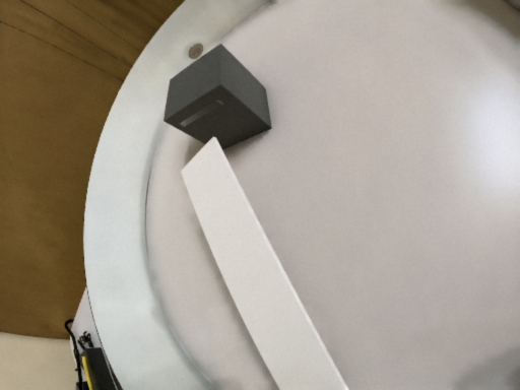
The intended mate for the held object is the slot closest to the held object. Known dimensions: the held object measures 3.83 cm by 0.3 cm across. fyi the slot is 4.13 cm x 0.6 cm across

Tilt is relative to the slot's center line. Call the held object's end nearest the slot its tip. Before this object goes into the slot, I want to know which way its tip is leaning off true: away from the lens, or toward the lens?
Away from the lens
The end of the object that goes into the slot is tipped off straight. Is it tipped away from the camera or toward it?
away
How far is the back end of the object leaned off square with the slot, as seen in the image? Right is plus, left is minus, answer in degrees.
18°
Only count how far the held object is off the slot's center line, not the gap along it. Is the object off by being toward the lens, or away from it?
Toward the lens, 3 mm.
